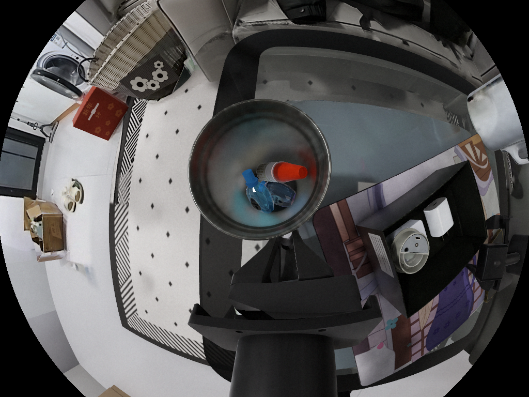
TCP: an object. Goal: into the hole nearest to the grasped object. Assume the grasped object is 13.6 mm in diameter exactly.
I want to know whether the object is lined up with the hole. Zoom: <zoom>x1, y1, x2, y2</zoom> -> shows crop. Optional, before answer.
<zoom>240, 200, 340, 300</zoom>
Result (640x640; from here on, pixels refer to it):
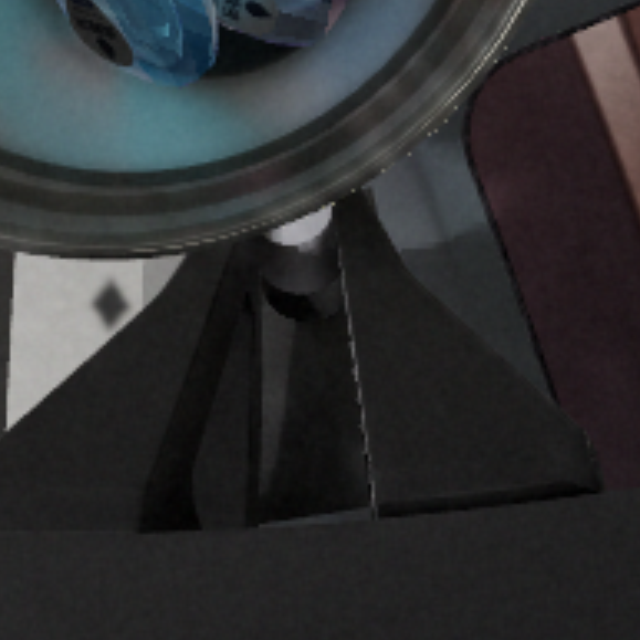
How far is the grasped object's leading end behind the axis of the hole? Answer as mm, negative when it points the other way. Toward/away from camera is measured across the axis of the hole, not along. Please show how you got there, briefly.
Leading end at [302, 252], hole at [309, 277]
Gap along the axis ≈ 14.5 mm
Pushed straight in, it lands at [310, 290]
Its miss has a component of 13.0 px toward the viewer
Scale that way ≈ 5.67 px/mm
Offset = 13.0 / 5.67 = 2.3 mm
=> -2.3
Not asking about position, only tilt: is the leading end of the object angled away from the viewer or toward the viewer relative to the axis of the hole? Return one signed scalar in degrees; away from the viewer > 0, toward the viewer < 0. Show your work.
Leading end at [302, 252]
10 mm back along its center line: [295, 223]
If it were straight, that would be at [296, 223]
The difference has a component of 0.4 px away from the viewer
At about 6.28 px/mm, that's 0.4 / 6.28 = 0.1 mm
Its back end leans asin(0.1 / 10) = 1° that way, so its leading end points toward the viewer
=> -1
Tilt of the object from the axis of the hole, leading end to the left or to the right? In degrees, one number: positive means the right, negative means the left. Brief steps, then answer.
Leading end at [302, 252]
10 mm back along its center line: [295, 223]
If it were straight, that would be at [296, 223]
The difference has a component of 0.9 px to the left
At about 7.07 px/mm, that's 0.9 / 7.07 = 0.1 mm
Its back end leans asin(0.1 / 10) = 1° that way, so its leading end points to the right
=> 1
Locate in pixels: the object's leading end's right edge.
[347, 242]
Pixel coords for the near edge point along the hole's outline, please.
[318, 320]
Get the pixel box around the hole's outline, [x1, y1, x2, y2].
[261, 234, 357, 320]
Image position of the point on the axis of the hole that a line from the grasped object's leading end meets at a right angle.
[301, 239]
